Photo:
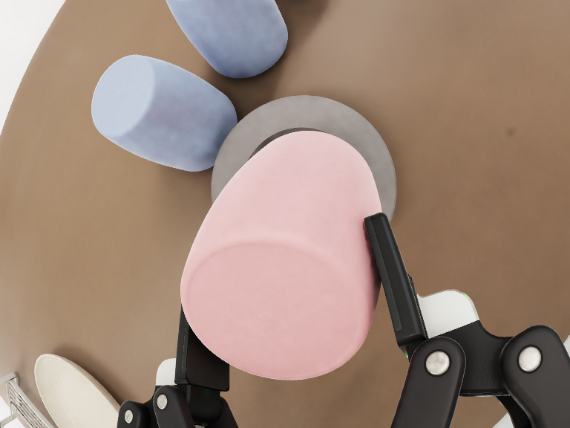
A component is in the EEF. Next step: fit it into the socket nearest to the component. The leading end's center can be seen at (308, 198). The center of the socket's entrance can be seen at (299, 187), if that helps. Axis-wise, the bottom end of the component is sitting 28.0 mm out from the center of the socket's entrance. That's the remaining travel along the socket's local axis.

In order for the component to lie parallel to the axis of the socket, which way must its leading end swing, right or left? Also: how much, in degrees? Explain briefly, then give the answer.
Leading end at (308, 198)
50 mm back along its center line: (297, 235)
If it were straight, that would be at (296, 198)
The difference has a component of 0.1 px right
At about 2.38 px/mm, that's 0.1 / 2.38 = 0.0 mm
Its tail end leans asin(0.0 / 50) = 0° that way
Answer: 0 degrees

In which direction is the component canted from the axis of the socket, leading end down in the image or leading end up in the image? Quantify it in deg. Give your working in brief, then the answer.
Leading end at (308, 198)
50 mm back along its center line: (297, 235)
If it were straight, that would be at (296, 198)
The difference has a component of 37.4 px down in the image
At about 2.4 px/mm, that's 37.4 / 2.4 = 15.6 mm
Its tail end leans asin(15.6 / 50) = 18° that way, so its leading end points up in the image
Answer: Up, 18 degrees

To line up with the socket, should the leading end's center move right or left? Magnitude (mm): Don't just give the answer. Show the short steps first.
Leading end at (308, 198), socket at (299, 187)
Gap along the axis ≈ 28.0 mm
Pushed straight in, it lands at (313, 198)
Its miss has a component of 13.2 px right
Scale that way ≈ 1.47 px/mm
Offset = 13.2 / 1.47 = 9.0 mm
Answer: Left, 9.0 mm

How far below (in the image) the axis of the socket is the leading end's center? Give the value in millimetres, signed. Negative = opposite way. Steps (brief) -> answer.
Leading end at (308, 198), socket at (299, 187)
Gap along the axis ≈ 28.0 mm
Pushed straight in, it lands at (313, 198)
Its miss has a component of 10.5 px down in the image
Scale that way ≈ 1.48 px/mm
Offset = 10.5 / 1.48 = 7.1 mm
Answer: 7.1

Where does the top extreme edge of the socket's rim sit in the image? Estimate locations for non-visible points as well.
(299, 127)

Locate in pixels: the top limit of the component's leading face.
(306, 130)

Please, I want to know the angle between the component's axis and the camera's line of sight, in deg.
19 degrees

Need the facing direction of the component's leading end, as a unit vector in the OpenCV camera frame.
[0.17, -0.36, 0.92]

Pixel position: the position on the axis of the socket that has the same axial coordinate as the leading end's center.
(293, 186)

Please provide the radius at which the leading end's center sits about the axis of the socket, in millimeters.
11.4 mm
